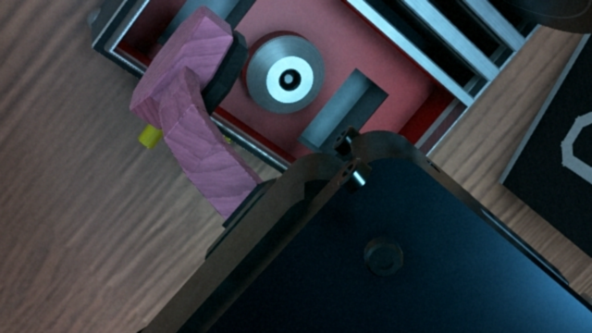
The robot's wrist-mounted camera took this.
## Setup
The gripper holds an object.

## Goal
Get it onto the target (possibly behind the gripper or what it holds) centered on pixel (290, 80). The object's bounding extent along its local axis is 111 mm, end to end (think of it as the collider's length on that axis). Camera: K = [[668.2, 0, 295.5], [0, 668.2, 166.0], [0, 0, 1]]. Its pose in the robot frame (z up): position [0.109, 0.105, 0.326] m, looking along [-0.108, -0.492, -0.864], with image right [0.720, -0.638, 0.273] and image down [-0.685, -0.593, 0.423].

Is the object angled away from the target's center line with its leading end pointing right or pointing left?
Right
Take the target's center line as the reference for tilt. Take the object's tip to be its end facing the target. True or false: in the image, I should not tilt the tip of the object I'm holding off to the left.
False
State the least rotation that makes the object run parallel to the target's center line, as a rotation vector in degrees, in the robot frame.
[6, 6, 0]
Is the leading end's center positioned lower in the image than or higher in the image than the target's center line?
Lower
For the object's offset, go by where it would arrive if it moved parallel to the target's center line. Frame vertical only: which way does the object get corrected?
Toward the top
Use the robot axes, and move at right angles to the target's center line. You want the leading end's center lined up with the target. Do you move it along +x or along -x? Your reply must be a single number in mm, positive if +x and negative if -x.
16
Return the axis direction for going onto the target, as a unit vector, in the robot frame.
[0.00, 0.00, -1.00]
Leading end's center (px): (272, 118)
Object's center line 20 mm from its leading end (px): (278, 137)
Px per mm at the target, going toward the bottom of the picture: 2.1
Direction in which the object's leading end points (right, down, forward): [-0.14, -0.42, 0.90]
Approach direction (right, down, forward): [-0.27, -0.42, 0.86]
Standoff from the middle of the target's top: 27 mm
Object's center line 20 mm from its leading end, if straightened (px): (285, 137)
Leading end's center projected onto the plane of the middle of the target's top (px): (258, 97)
